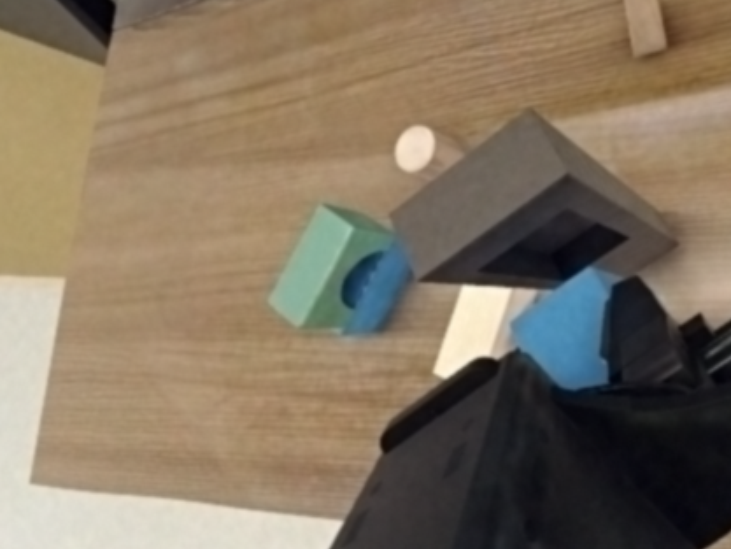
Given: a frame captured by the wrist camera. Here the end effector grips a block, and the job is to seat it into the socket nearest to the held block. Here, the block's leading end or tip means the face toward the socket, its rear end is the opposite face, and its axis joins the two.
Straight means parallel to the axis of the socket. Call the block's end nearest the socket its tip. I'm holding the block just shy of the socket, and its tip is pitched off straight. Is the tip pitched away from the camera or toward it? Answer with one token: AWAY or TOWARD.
AWAY

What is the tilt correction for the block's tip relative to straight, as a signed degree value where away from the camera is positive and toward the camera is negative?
-4.9°

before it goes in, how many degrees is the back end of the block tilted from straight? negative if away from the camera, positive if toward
+4.9°
